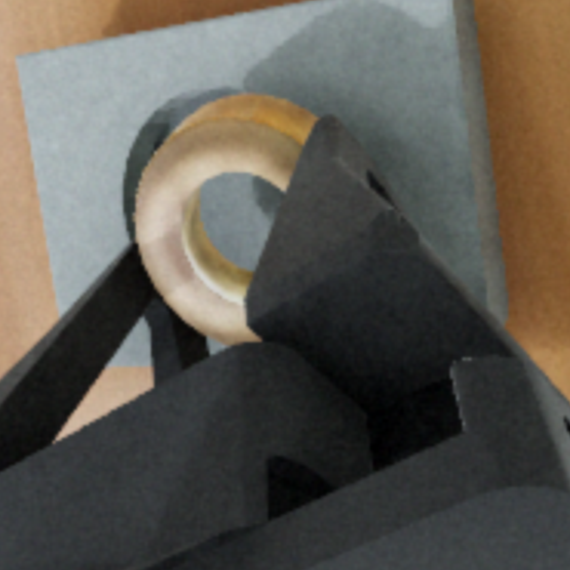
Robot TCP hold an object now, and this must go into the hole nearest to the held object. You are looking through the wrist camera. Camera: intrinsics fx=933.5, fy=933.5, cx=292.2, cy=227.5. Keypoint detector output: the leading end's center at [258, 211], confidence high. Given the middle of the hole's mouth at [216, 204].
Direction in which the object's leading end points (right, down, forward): [0.18, -0.37, 0.91]
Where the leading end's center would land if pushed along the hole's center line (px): [277, 204]
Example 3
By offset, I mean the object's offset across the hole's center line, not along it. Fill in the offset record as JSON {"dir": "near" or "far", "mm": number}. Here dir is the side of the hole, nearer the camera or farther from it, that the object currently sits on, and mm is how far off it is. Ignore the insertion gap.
{"dir": "near", "mm": 13.1}
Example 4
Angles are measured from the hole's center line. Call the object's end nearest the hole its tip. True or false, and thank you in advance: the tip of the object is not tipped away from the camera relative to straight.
False
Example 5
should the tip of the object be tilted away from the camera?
no
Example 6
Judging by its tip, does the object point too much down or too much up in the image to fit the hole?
up
